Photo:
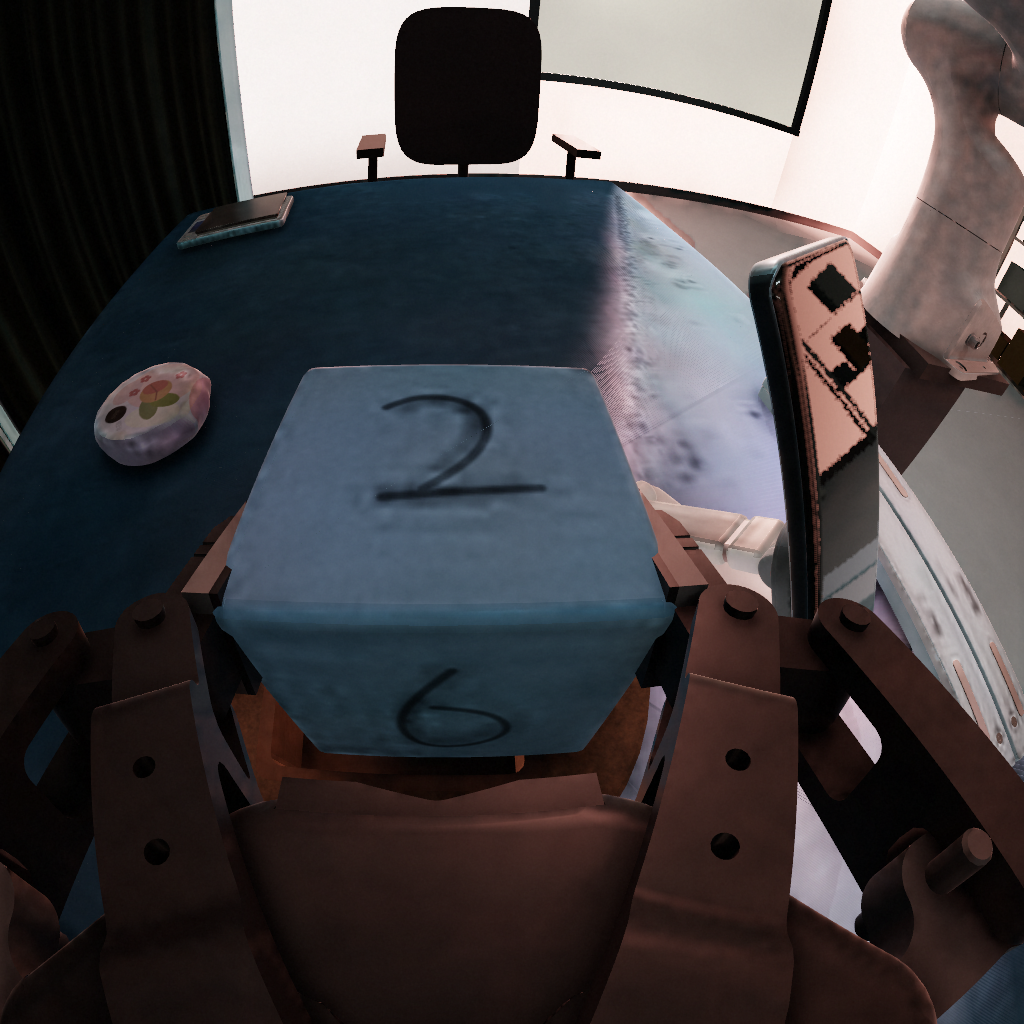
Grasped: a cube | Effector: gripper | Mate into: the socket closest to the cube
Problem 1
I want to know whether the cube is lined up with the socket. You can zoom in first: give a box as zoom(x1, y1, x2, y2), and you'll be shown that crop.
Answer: zoom(190, 360, 730, 900)
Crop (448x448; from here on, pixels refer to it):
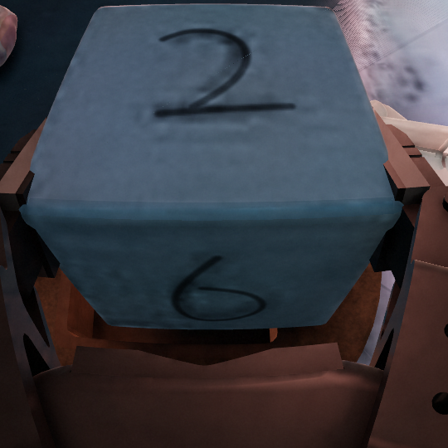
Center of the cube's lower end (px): x=214, y=230
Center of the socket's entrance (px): x=170, y=242
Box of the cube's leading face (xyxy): [104, 150, 328, 328]
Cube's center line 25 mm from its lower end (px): x=211, y=188
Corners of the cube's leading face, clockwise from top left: x=129, y=150, x=300, y=150, x=328, y=325, x=104, y=328
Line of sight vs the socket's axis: 23°

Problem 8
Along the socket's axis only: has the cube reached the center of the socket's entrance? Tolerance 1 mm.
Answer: No
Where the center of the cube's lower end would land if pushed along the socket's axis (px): x=215, y=239
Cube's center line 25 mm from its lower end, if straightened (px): x=211, y=196

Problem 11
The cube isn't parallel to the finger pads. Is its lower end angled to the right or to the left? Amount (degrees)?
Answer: 0°

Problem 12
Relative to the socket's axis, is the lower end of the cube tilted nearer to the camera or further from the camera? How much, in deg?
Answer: 6° nearer

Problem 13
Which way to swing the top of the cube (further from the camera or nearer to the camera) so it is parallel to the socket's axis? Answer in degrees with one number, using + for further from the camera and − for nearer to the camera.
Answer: -6

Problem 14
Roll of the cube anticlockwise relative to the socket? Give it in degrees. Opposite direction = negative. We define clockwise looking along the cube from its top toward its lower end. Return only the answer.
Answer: 0

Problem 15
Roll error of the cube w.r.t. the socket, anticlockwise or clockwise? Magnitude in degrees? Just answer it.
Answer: 0°

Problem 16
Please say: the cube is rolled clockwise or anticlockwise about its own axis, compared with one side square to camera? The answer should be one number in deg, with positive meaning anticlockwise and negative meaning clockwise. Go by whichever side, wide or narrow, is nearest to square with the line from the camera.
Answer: -3

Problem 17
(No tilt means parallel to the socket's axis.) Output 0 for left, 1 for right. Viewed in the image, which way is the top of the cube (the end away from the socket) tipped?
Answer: 1

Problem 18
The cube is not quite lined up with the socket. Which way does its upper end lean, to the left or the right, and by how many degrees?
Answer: To the right, 2°
